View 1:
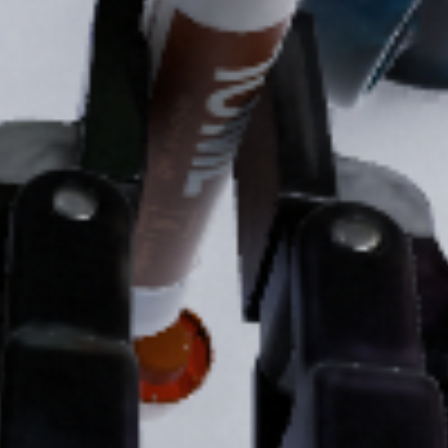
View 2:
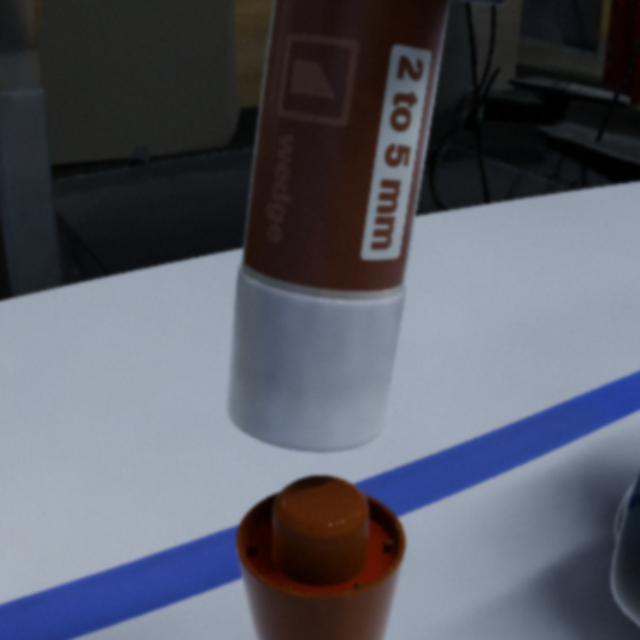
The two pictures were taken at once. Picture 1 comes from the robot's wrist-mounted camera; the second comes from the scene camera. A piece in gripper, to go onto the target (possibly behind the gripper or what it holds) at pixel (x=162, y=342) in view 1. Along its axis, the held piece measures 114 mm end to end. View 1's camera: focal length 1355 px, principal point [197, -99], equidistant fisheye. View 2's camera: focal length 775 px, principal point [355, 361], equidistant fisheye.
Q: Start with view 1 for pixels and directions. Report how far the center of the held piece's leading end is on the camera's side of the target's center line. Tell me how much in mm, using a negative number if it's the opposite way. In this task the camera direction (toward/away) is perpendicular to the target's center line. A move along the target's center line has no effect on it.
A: -5.7

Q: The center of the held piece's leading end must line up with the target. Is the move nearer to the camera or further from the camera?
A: nearer

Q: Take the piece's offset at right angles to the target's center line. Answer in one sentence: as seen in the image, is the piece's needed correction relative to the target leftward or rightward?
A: Its needed correction is rightward.

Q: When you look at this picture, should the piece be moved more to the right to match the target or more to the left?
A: right

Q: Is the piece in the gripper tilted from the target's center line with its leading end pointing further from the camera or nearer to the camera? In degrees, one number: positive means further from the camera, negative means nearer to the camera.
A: -10
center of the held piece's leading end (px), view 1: [130, 289]
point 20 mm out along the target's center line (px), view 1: [176, 308]
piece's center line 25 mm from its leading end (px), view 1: [154, 213]
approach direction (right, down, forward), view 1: [-0.13, 0.56, 0.82]
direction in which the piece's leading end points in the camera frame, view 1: [-0.18, 0.68, 0.71]
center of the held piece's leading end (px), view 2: [304, 415]
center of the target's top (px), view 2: [321, 498]
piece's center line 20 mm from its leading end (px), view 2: [327, 243]
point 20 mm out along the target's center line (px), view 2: [322, 329]
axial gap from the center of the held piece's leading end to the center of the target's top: 4.4 mm
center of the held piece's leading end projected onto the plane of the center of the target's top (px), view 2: [304, 447]
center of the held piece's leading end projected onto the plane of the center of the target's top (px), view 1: [128, 297]
